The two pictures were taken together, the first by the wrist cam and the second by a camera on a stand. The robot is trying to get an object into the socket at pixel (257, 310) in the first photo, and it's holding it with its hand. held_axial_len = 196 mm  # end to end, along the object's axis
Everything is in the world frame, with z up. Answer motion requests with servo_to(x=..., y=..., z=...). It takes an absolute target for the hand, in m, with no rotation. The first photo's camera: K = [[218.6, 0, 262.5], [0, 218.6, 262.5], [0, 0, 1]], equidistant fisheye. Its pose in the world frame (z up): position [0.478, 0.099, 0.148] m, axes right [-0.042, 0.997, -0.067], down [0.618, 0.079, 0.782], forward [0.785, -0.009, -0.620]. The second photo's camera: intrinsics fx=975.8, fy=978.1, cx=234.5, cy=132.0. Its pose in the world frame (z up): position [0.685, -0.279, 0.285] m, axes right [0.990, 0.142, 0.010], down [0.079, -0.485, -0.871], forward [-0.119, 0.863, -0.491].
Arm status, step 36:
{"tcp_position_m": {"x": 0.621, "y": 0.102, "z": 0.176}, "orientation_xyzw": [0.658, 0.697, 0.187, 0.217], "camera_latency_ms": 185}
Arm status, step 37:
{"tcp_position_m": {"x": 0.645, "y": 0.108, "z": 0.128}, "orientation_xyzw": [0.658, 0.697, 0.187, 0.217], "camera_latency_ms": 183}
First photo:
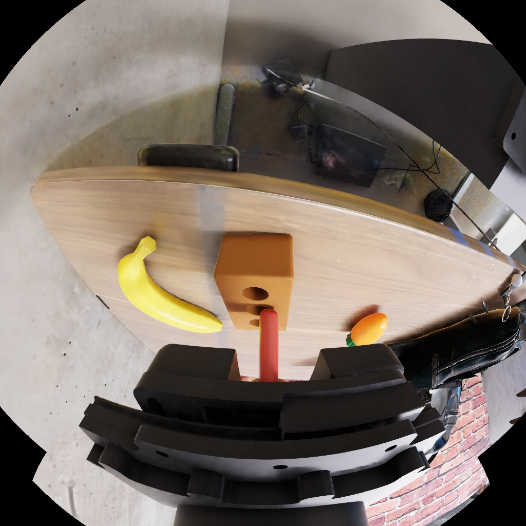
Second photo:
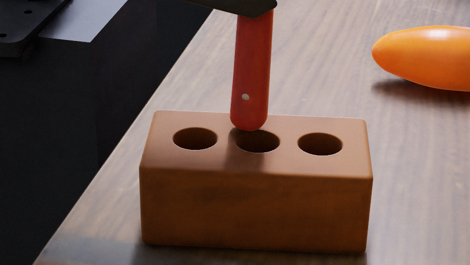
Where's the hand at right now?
{"x": 0.645, "y": 0.108, "z": 0.128}
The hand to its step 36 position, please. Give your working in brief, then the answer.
Now at {"x": 0.645, "y": 0.108, "z": 0.128}
Move by {"x": -0.024, "y": -0.006, "z": 0.048}
x: 0.645 - 0.024 = 0.621
y: 0.108 - 0.006 = 0.102
z: 0.128 + 0.048 = 0.176
Answer: servo_to(x=0.621, y=0.102, z=0.176)
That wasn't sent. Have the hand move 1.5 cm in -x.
servo_to(x=0.630, y=0.108, z=0.128)
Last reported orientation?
[0.658, 0.697, 0.187, 0.217]
